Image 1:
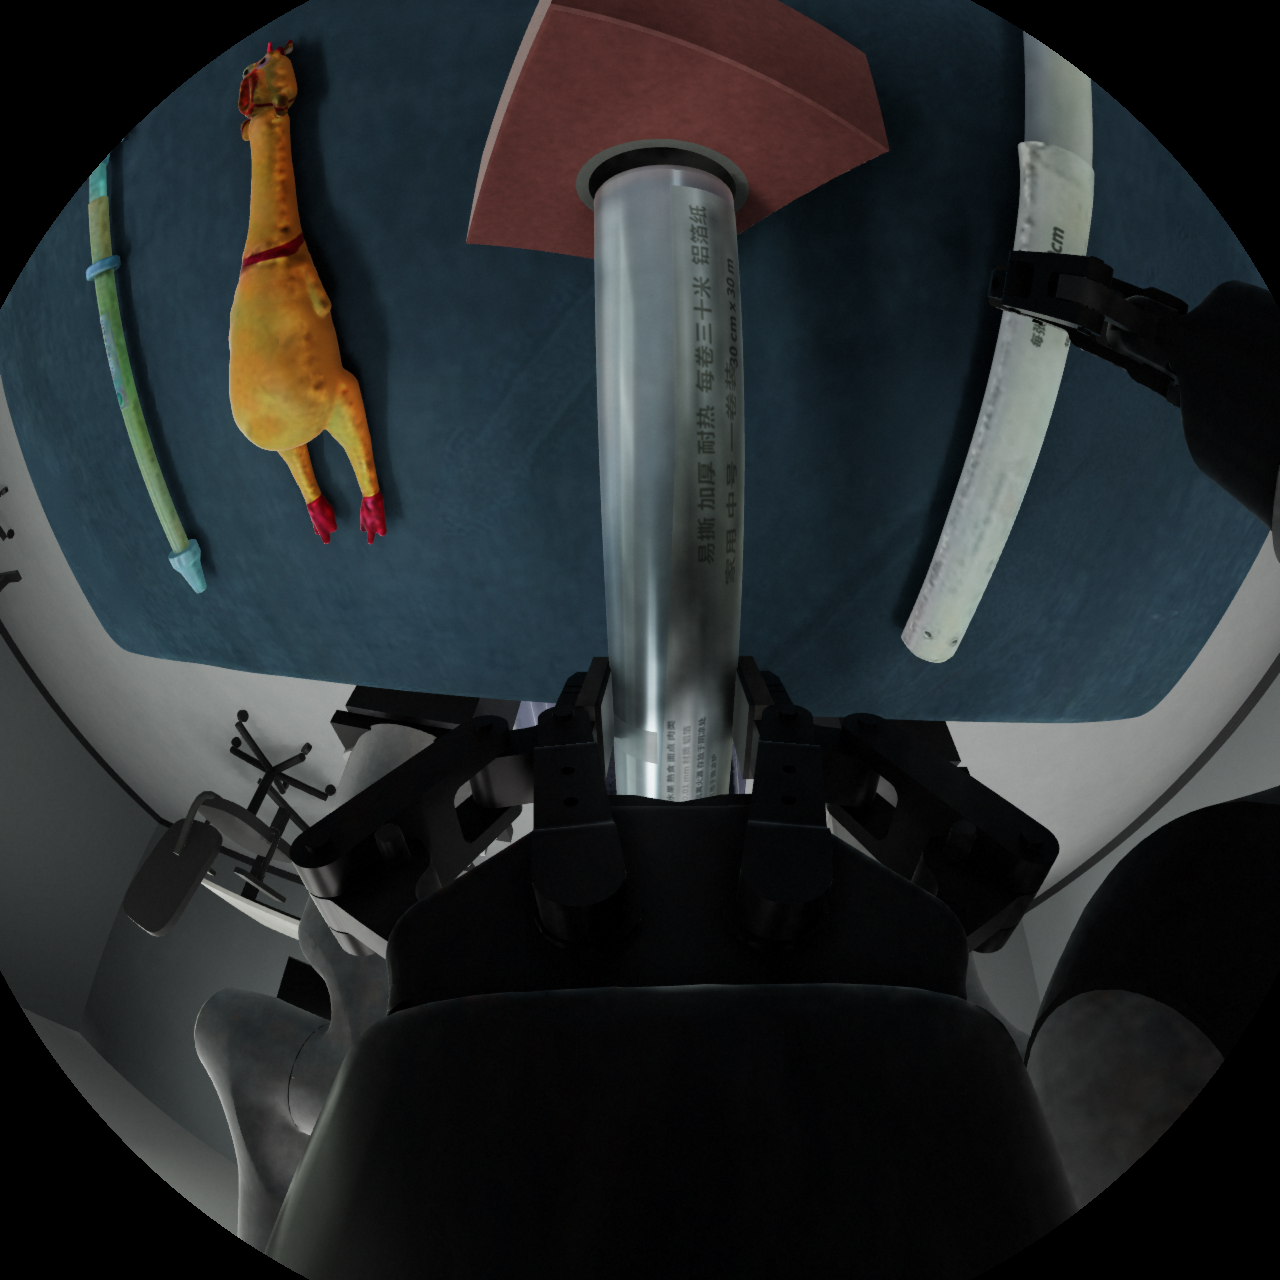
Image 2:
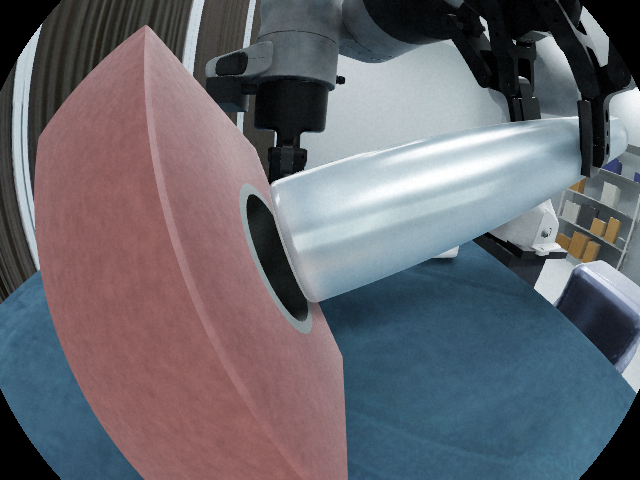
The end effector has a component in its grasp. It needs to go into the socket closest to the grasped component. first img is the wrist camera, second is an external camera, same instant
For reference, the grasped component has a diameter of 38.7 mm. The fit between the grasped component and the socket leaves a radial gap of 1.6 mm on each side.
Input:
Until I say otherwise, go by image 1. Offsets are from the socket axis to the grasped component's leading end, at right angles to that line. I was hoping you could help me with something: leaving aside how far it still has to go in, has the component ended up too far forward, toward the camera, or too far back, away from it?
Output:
forward
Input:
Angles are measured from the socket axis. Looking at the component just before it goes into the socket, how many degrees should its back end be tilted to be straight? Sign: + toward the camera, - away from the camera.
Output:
+6°
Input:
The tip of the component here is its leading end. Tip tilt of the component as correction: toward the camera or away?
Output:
As correction, the tip should be tilted 6° away from the camera.
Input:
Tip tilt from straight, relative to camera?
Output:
6° toward the camera.
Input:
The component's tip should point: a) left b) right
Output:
b
